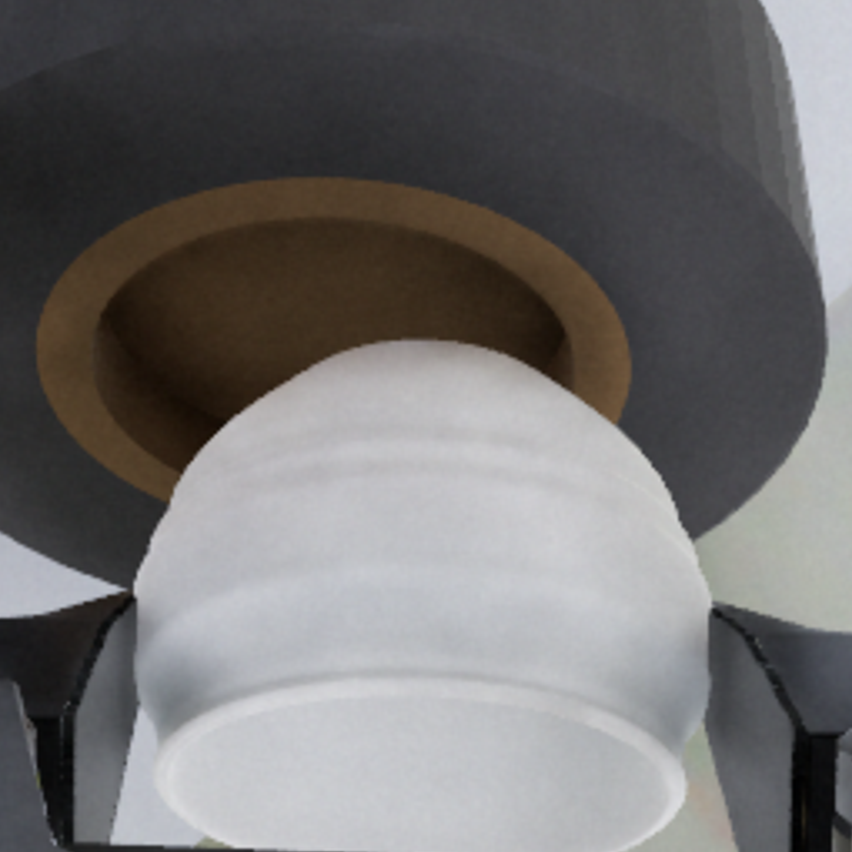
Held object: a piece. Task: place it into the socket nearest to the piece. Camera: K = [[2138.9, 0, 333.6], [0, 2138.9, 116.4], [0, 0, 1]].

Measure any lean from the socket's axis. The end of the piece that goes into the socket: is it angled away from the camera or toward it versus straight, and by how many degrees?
Toward the camera, 6°

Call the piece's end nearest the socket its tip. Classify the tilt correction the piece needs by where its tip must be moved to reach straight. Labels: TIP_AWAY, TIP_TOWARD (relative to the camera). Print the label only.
TIP_AWAY

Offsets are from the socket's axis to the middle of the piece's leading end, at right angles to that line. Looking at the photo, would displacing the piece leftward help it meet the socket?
Yes

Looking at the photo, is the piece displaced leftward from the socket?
No

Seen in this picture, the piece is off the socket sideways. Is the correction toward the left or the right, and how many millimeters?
Toward the left, 10.7 mm
